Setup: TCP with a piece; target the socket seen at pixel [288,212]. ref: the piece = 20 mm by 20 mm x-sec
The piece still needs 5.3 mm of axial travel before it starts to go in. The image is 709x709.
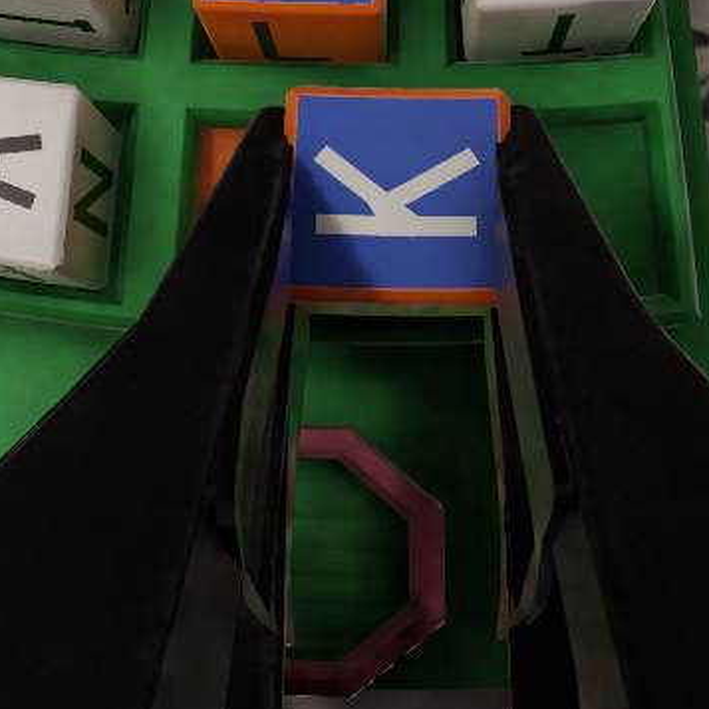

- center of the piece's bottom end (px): (395, 224)
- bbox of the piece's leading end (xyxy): [293, 132, 495, 315]
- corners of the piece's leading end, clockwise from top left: (302, 132), (491, 135), (495, 315), (293, 312)
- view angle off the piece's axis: 9 degrees
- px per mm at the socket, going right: 9.3
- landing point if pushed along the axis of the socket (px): (395, 231)
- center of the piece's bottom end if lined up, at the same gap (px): (283, 205)

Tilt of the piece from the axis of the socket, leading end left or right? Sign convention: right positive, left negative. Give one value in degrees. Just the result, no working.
-1

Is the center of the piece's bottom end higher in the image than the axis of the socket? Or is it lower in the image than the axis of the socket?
lower

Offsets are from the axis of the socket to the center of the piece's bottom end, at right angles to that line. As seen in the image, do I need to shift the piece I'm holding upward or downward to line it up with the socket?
upward
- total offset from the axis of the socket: 12 mm
